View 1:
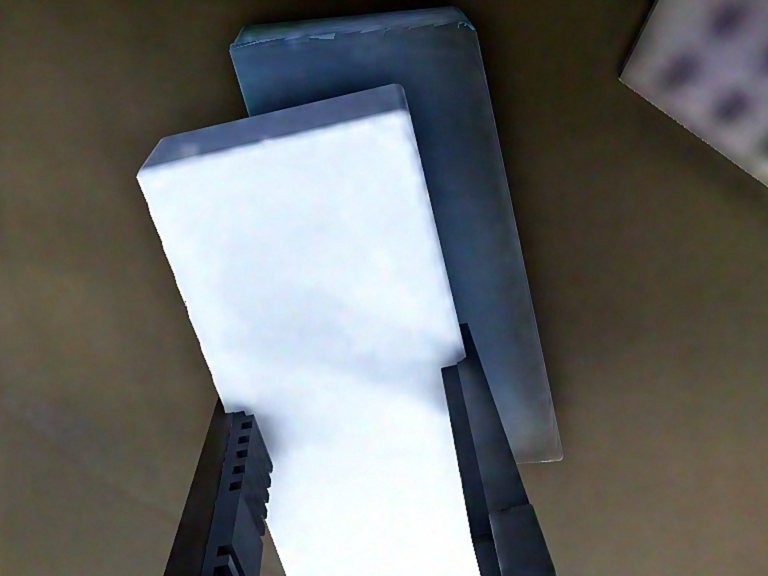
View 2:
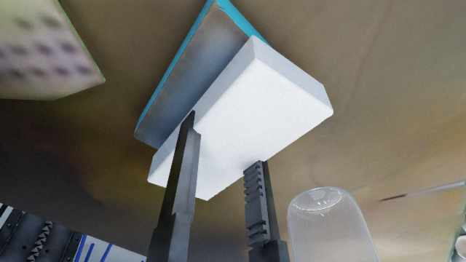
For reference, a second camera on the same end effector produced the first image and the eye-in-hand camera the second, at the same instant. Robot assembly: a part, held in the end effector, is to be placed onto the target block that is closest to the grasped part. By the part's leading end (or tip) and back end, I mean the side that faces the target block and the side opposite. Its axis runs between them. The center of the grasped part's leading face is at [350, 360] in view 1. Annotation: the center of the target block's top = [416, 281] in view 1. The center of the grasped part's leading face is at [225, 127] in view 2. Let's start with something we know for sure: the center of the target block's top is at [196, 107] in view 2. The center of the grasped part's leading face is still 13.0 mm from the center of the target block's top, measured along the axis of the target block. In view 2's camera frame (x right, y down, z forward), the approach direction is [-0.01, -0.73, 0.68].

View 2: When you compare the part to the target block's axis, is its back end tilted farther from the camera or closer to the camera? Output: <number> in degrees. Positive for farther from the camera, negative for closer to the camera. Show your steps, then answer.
Leading end at [225, 127]
10 mm back along its center line: [225, 140]
If it were straight, that would be at [225, 140]
The difference has a component of 0.2 px farther from the camera
At about 1.19 px/mm, that's 0.2 / 1.19 = 0.2 mm
Its back end leans asin(0.2 / 10) = 1° that way, so its leading end points closer to the camera
Final answer: 1

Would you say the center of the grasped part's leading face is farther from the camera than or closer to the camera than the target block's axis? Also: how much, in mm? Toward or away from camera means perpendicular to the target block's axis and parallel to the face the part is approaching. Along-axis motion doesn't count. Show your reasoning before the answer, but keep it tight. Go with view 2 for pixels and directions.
View 2: leading end at [225, 127], target block at [196, 107]
View 1: leading end at [350, 360], target block at [416, 281]
Let g be the gap along the axis, d the offset away from view 2's camera, and s the offset to the right in view 2
s ≈ 17.8 mm
In view 2 it looks 8.9 mm out along the axis: 0.67 g + 0.74 d - 0.06 s = 8.9
In view 1 it looks 13.3 mm out along the axis: 0.46 g - 0.74 d + 0.49 s = 13.3
Solving: g = 12.9 mm, d = 1.8 mm
Final answer: farther, 1.8 mm

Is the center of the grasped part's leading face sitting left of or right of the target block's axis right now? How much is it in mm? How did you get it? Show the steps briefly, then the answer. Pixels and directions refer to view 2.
Leading end at [225, 127], target block at [196, 107]
Gap along the axis ≈ 13.0 mm
Pushed straight on, it lands at [225, 111]
Its miss has a component of 29.4 px right
Scale that way ≈ 1.65 px/mm
Offset = 29.4 / 1.65 = 17.8 mm
Final answer: right, 17.8 mm
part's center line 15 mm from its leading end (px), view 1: [350, 401]
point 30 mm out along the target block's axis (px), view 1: [429, 357]
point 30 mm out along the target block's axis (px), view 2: [191, 146]
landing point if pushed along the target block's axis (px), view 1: [349, 327]
